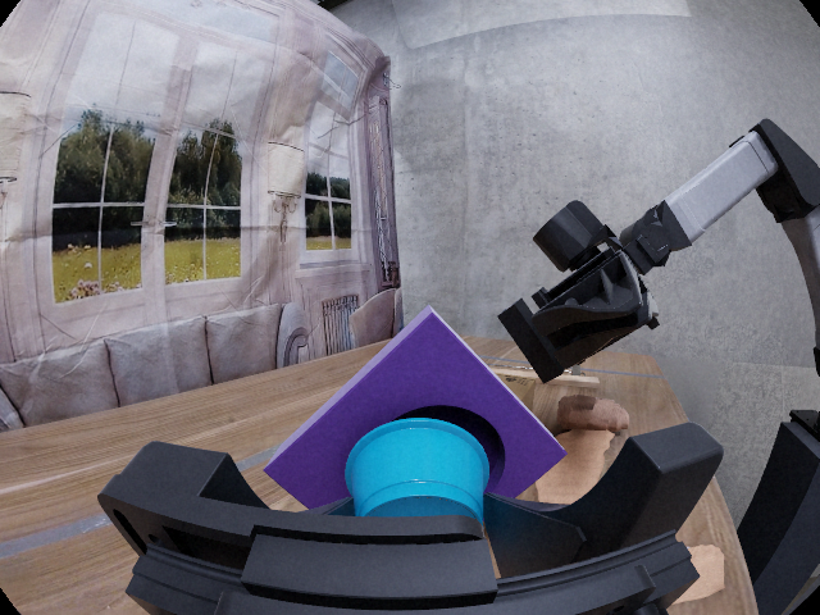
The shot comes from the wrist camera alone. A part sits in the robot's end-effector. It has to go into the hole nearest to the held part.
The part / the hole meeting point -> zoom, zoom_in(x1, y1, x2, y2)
zoom_in(220, 285, 550, 615)
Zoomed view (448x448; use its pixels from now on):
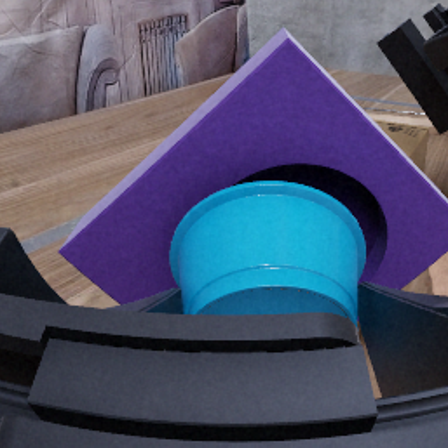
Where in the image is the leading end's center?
x=268, y=261
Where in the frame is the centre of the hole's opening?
x=295, y=248
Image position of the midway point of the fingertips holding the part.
x=266, y=297
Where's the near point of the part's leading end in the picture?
x=259, y=180
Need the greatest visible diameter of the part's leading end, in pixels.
194
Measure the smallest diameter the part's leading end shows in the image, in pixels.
143
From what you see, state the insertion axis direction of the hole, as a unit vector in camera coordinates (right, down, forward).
[0.00, -0.11, 0.99]
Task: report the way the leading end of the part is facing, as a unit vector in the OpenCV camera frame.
[-0.01, -0.21, 0.98]
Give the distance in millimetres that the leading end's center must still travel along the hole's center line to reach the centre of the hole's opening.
8.8 mm
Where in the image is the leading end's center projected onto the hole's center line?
x=297, y=260
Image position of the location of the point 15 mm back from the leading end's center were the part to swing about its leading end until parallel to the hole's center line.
x=268, y=284
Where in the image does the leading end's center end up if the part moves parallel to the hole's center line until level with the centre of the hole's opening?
x=267, y=249
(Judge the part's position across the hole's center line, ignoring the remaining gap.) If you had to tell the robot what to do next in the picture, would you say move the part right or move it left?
I'd say move it right.
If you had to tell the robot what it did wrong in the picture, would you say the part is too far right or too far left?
I'd say it's too far left.
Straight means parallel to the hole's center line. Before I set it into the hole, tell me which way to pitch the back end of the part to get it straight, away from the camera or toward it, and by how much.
Toward the camera by 6°
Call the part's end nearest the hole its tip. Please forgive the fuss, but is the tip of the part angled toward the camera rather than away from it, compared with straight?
Yes
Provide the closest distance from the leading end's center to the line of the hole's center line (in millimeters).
11.1
